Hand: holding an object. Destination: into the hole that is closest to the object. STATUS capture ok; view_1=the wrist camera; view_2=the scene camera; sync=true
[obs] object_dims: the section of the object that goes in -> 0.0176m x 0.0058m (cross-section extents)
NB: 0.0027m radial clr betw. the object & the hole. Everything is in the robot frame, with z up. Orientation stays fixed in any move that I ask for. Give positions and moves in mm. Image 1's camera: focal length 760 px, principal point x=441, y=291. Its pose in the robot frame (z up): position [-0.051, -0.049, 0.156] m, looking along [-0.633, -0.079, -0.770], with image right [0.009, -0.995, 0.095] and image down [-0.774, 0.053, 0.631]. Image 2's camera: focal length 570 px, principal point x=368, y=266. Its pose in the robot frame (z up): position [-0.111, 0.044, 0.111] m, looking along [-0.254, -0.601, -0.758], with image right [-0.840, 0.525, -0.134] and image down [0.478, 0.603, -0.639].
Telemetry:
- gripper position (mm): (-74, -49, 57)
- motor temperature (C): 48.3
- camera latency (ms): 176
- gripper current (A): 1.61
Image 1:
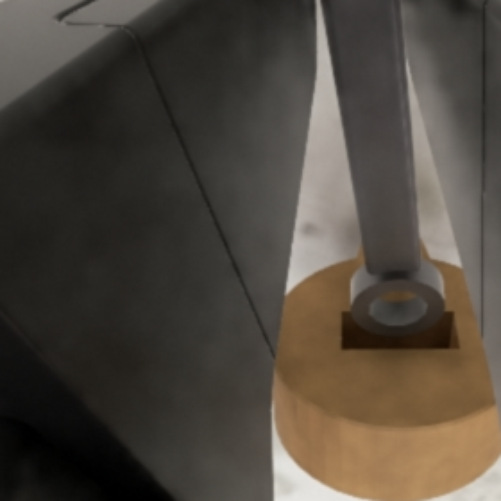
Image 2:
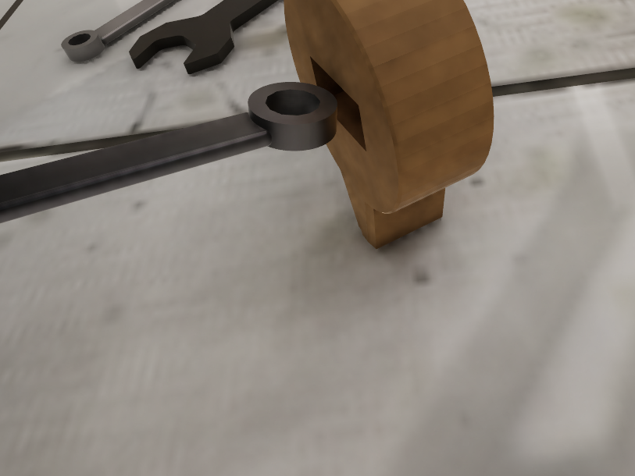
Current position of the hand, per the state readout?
(-74, -49, 57)

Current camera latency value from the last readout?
176 ms

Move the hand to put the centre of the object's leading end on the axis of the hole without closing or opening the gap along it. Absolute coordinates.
(-74, -49, 57)
